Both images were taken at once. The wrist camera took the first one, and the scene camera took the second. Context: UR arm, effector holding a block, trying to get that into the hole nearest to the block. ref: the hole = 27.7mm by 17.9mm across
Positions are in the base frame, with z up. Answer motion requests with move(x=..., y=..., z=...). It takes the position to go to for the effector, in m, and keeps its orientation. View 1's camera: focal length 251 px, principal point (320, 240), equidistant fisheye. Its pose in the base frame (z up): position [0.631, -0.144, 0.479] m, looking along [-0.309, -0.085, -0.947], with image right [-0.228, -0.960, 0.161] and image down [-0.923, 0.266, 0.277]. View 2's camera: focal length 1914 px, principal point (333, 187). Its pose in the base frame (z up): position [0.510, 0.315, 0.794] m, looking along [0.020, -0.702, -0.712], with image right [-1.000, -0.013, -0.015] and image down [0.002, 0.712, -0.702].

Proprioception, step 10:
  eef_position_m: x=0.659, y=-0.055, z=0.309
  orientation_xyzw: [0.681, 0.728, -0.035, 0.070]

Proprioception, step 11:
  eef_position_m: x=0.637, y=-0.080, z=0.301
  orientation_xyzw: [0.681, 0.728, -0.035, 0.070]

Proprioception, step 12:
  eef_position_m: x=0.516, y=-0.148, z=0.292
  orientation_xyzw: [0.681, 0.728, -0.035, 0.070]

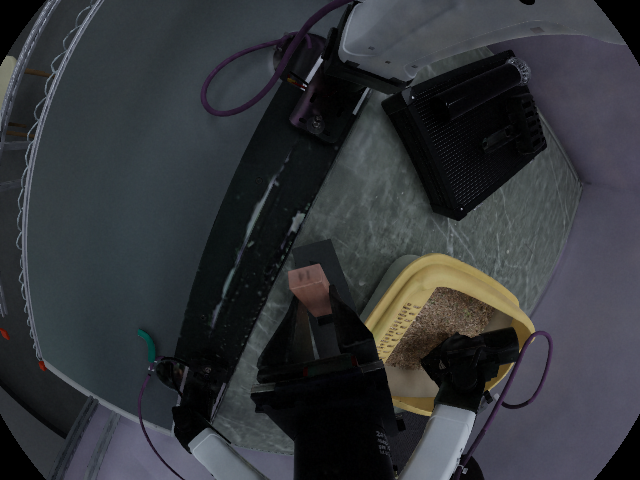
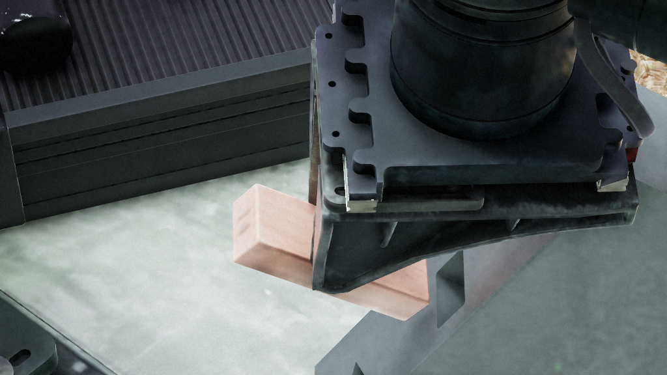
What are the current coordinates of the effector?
x=0.516, y=-0.148, z=0.292
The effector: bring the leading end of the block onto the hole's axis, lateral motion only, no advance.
move(x=0.514, y=-0.150, z=0.295)
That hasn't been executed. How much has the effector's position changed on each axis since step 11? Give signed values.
x=-0.121, y=-0.068, z=-0.009
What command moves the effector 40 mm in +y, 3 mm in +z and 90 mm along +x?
move(x=0.606, y=-0.108, z=0.295)
